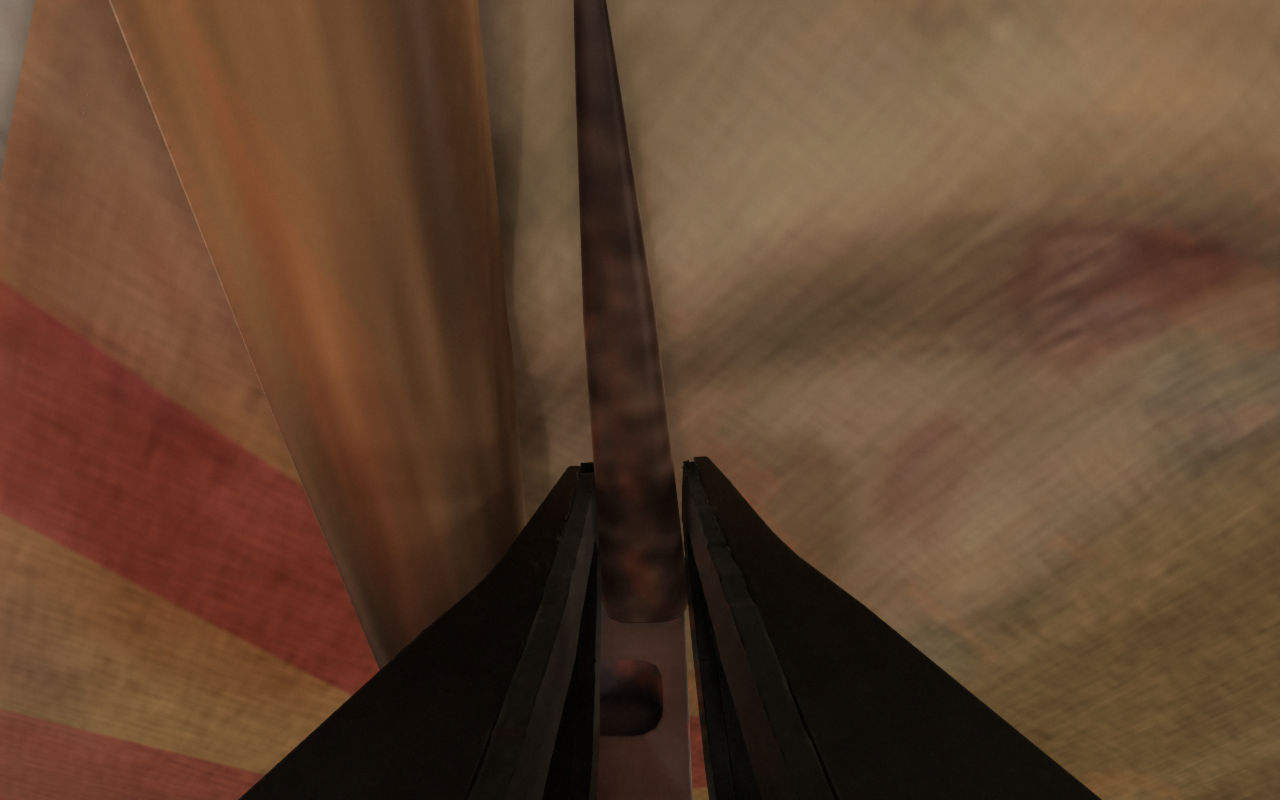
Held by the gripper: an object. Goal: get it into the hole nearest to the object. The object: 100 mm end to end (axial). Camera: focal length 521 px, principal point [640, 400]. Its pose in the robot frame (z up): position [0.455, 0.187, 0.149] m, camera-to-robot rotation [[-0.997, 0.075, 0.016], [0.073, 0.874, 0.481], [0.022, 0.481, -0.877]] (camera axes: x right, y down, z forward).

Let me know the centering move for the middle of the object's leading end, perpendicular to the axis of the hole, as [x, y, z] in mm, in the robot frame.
[8.0, 0.0, -1.3]
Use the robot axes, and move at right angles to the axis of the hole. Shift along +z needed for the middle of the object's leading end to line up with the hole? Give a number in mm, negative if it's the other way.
-1.3
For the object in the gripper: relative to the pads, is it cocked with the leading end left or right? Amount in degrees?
2.5° right
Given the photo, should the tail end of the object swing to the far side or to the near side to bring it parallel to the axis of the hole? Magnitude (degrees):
6.9° to the near side
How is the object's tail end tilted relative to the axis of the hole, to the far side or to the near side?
Far side
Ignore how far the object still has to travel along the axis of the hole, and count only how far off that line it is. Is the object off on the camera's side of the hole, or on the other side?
the camera's side
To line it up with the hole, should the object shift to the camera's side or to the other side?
the other side
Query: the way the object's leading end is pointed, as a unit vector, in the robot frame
[0.00, 0.99, 0.12]
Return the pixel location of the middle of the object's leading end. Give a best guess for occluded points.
[646, 594]
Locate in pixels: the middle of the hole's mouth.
[620, 695]
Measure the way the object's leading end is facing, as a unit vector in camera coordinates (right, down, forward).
[0.08, 0.92, 0.37]
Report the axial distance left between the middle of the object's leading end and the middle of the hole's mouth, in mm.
33.9
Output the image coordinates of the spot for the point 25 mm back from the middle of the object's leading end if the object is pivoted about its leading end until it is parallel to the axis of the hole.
[636, 492]
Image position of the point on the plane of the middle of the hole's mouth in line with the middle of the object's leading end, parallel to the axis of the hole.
[656, 698]
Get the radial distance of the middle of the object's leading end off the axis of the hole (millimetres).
8.1
